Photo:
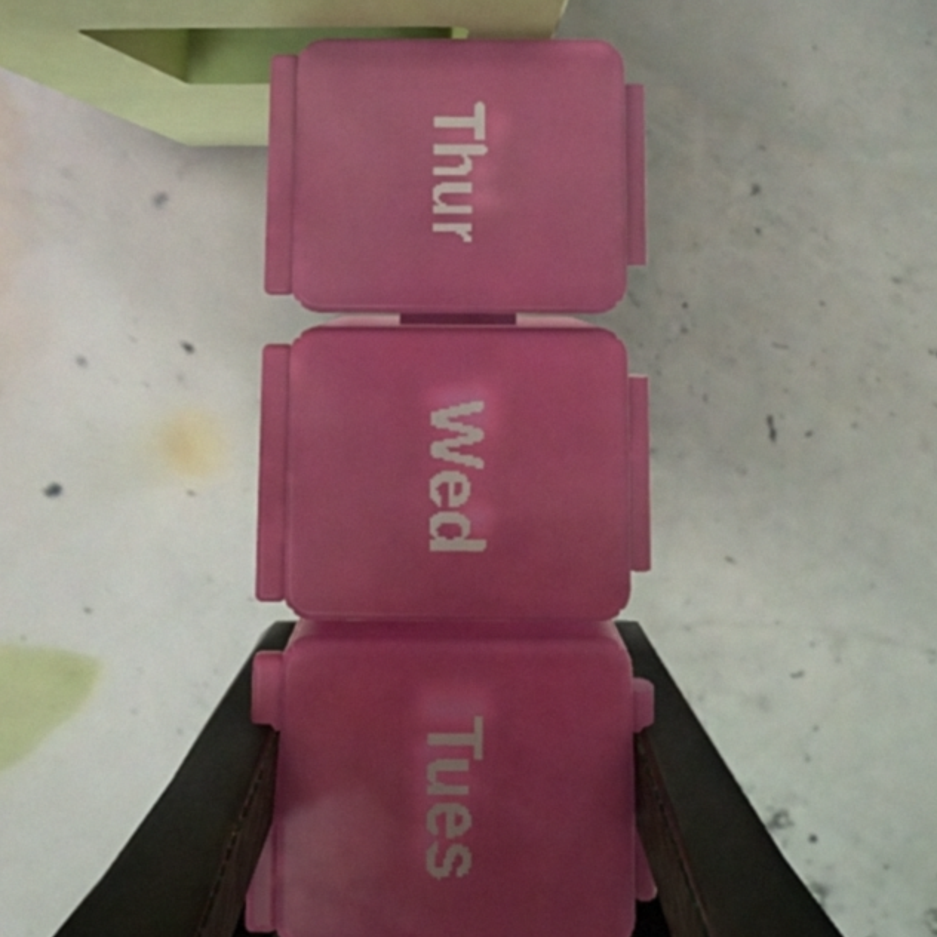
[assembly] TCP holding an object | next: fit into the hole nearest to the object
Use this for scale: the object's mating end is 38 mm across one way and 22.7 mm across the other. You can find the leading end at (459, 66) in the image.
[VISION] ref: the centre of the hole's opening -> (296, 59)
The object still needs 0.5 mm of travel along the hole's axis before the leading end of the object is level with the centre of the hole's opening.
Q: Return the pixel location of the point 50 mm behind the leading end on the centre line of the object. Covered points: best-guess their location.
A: (458, 517)

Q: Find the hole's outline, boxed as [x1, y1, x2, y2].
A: [79, 26, 466, 84]

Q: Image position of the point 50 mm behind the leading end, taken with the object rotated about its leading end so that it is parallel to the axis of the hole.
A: (459, 514)

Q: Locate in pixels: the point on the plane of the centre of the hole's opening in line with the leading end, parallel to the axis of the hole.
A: (459, 62)

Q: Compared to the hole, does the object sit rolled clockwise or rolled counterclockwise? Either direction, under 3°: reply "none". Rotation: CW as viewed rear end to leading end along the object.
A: none

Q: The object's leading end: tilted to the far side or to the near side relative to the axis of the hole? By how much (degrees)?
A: Far side, 1°

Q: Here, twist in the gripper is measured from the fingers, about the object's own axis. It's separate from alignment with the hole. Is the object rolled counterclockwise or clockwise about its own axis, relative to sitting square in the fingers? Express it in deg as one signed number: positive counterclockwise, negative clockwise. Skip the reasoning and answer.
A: 0

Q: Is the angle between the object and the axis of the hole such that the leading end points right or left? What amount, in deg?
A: 0°
